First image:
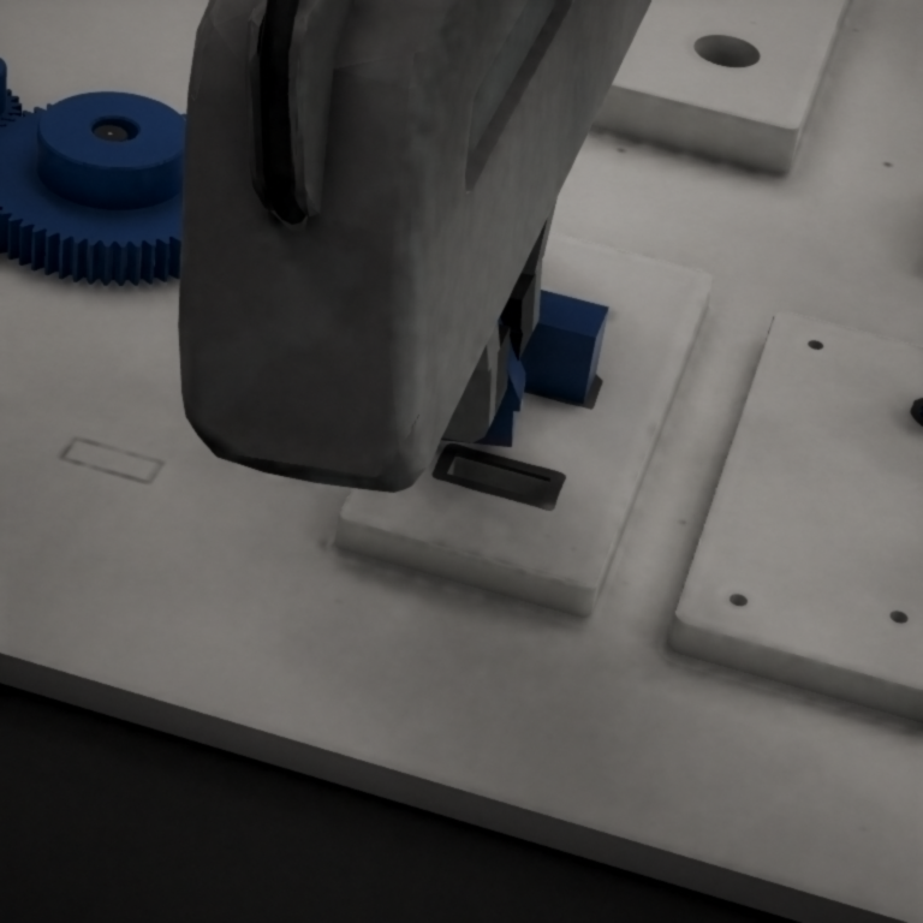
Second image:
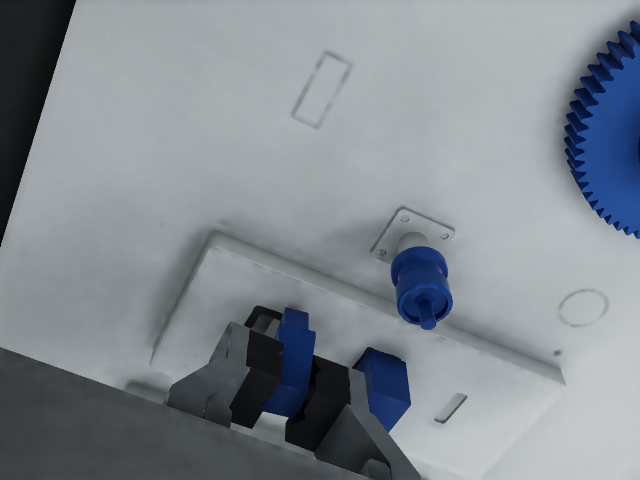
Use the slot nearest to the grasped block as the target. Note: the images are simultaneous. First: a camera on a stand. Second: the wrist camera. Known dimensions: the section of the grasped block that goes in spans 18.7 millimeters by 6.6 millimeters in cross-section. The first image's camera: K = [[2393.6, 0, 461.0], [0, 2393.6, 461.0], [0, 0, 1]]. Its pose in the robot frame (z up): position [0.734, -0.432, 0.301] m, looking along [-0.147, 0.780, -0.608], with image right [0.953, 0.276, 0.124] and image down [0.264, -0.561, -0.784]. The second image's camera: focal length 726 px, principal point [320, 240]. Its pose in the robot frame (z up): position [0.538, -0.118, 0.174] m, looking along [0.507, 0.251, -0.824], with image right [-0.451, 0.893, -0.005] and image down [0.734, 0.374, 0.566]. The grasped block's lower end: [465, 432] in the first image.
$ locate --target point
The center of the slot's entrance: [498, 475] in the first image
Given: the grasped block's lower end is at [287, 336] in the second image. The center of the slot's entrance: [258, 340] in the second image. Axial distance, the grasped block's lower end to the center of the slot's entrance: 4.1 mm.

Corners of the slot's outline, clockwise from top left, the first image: [456, 451], [551, 478], [542, 500], [445, 473]
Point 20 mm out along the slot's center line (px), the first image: [513, 393]
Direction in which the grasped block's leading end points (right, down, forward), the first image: [-0.03, 0.79, 0.61]
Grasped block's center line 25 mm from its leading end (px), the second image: [284, 396]
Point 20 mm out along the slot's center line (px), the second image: [253, 392]
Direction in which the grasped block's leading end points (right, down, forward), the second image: [-0.01, -0.48, 0.87]
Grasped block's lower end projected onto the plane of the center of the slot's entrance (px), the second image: [288, 326]
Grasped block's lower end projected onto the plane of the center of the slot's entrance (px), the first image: [463, 449]
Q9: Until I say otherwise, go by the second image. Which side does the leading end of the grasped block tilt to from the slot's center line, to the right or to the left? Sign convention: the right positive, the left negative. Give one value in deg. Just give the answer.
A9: 0
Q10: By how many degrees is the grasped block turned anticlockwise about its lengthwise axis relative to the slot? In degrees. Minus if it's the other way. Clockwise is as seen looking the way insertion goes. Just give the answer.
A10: +9
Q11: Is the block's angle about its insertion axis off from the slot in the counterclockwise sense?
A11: Yes.
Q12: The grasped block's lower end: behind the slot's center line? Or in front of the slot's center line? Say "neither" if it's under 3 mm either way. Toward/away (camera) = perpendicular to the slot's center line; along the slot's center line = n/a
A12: In front
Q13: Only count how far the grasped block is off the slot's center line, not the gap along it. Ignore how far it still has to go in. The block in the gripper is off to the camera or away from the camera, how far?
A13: To the camera, 6 mm.
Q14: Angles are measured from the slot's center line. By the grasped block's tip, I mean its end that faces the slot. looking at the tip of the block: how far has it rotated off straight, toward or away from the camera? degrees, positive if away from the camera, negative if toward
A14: +6°
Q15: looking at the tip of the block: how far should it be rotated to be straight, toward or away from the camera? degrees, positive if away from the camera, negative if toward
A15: -6°
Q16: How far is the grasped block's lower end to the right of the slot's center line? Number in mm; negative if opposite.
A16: +8
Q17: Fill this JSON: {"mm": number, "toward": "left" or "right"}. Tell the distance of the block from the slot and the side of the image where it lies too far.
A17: {"mm": 8, "toward": "right"}
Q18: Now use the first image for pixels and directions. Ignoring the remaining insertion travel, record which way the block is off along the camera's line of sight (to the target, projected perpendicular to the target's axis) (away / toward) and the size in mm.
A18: Away, 7 mm
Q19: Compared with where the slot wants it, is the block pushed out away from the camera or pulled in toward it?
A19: Pushed out
